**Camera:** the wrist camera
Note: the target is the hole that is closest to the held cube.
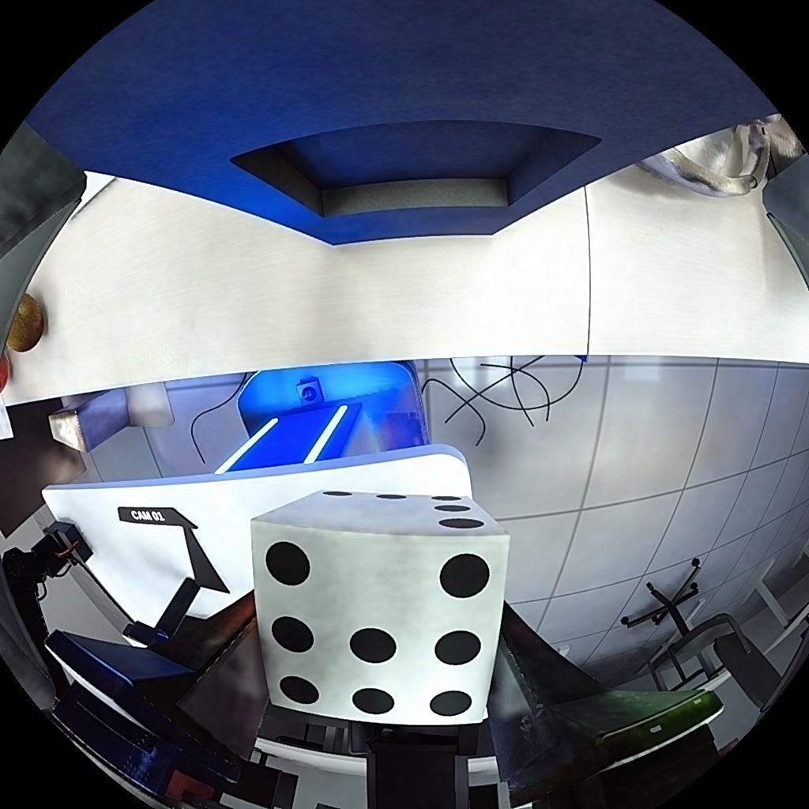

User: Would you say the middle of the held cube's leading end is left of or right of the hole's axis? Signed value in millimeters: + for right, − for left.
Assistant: -14.7
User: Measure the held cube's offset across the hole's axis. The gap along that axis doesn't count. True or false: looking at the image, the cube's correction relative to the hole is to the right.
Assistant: True
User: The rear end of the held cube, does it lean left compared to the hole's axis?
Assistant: Yes
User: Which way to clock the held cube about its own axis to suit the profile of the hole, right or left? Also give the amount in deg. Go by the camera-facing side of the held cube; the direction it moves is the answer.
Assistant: 0°
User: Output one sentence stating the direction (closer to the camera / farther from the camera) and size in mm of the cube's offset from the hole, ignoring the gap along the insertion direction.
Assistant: The cube is 4.8 mm closer to the camera.
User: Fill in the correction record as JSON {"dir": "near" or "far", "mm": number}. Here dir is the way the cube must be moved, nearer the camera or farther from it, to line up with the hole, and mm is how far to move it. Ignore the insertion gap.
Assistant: {"dir": "far", "mm": 4.8}
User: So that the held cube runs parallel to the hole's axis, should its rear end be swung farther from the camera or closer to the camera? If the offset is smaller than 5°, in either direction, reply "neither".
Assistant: Farther
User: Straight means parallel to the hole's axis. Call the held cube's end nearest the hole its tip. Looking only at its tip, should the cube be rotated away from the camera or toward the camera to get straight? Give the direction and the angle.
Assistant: Toward the camera, 28°
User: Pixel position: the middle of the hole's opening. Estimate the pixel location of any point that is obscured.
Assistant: [416, 179]
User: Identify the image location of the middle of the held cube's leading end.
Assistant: [386, 506]
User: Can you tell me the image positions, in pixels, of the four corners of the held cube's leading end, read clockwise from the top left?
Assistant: [248, 516], [319, 488], [469, 494], [512, 532]
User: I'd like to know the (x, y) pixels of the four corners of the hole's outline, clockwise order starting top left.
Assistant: [224, 159], [606, 139], [509, 206], [322, 218]
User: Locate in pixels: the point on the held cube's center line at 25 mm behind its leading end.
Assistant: [384, 584]
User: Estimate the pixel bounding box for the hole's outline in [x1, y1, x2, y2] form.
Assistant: [224, 139, 606, 218]
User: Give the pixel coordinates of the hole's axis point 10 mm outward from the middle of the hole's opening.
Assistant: [419, 217]
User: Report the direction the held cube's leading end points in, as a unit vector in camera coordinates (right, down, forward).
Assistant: [0.03, -0.99, 0.13]
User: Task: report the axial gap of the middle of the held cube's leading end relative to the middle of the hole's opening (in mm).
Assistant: 86.9
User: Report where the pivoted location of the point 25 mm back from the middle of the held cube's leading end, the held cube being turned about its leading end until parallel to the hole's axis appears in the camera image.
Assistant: [394, 562]
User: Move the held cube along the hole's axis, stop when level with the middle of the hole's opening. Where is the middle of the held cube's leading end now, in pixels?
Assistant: [353, 178]
